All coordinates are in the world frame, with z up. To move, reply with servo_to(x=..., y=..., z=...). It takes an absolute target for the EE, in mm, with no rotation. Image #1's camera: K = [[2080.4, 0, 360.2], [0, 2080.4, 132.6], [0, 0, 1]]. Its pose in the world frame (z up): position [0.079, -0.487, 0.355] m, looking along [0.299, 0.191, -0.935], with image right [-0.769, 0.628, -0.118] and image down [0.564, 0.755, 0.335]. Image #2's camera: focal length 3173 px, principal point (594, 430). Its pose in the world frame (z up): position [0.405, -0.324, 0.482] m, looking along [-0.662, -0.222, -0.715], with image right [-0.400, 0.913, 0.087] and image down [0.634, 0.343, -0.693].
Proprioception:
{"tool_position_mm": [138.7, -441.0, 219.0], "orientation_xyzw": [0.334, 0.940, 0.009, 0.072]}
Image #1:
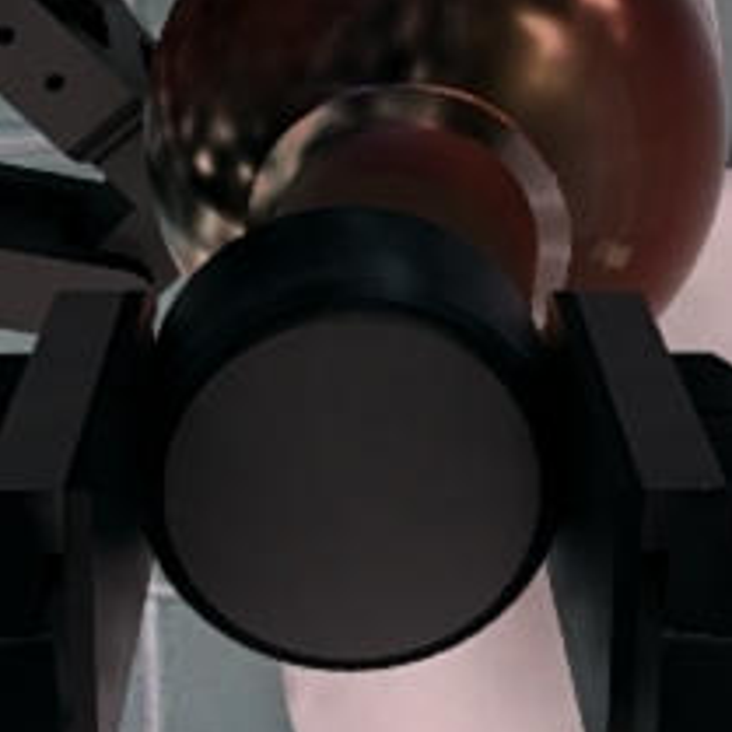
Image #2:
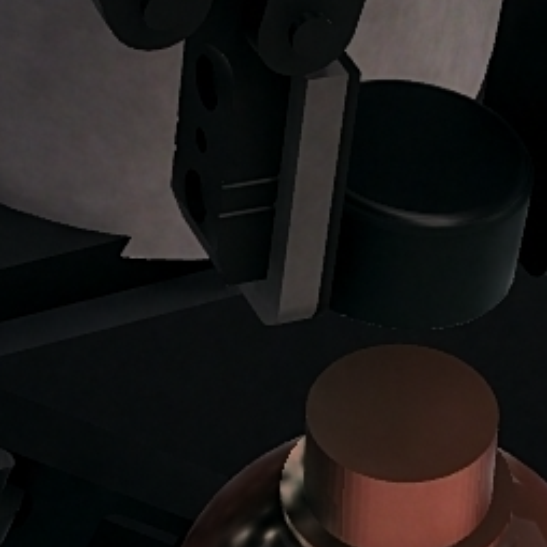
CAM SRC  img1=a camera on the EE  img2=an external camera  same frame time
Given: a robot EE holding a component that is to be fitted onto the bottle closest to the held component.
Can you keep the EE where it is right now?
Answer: servo_to(x=138.7, y=-441.0, z=219.0)
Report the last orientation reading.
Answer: [0.334, 0.940, 0.009, 0.072]
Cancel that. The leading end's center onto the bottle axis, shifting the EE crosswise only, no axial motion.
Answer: servo_to(x=140.8, y=-437.5, z=219.0)
